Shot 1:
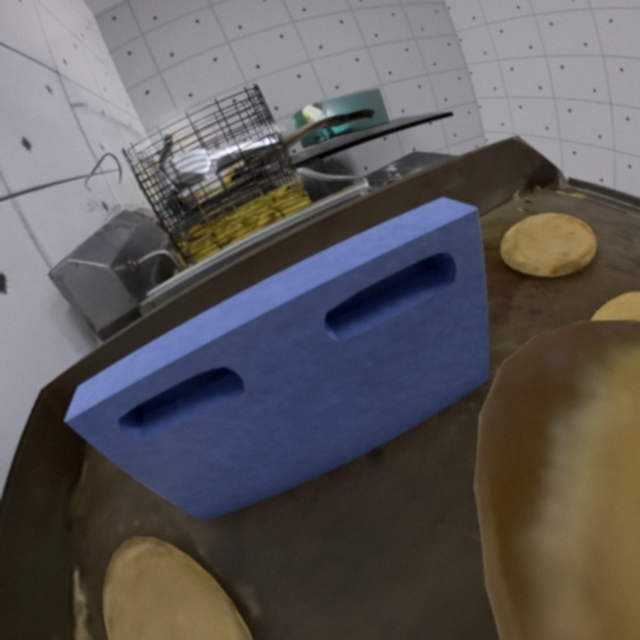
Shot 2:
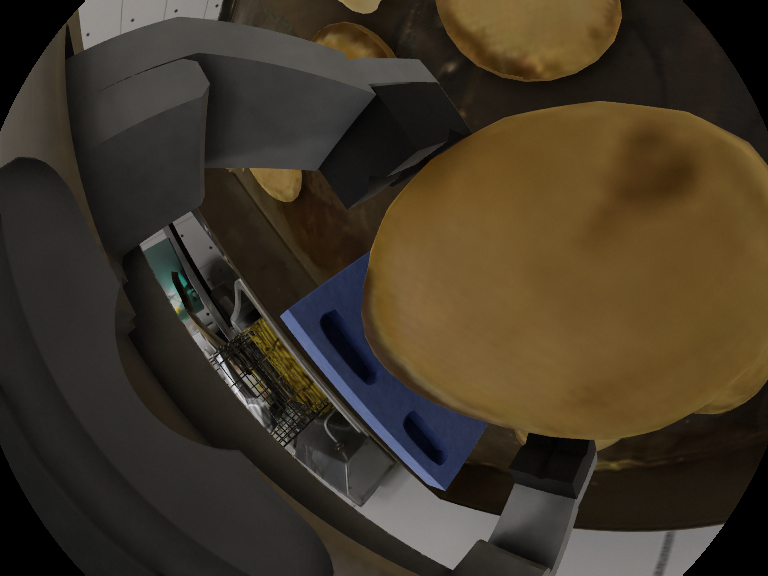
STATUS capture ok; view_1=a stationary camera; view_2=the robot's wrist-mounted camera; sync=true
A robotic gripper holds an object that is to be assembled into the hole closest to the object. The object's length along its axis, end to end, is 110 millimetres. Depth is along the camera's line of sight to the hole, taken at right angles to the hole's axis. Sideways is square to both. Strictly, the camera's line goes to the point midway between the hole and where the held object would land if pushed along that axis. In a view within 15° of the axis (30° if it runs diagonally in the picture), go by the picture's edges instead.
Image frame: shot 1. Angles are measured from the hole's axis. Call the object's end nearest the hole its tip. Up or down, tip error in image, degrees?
Down 5°
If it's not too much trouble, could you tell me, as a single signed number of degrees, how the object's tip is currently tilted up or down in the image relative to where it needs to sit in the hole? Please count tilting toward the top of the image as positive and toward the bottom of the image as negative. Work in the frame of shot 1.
-5°
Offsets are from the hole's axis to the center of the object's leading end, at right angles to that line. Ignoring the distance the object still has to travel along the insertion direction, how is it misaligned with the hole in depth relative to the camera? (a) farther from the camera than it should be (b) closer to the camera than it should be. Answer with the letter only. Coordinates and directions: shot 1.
b
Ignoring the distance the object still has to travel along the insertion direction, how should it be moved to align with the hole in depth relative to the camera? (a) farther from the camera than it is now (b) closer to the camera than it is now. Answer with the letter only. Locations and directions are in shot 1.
a
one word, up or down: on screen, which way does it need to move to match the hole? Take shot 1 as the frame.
down
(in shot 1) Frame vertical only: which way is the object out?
Toward the top
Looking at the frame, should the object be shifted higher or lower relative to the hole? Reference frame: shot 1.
Lower
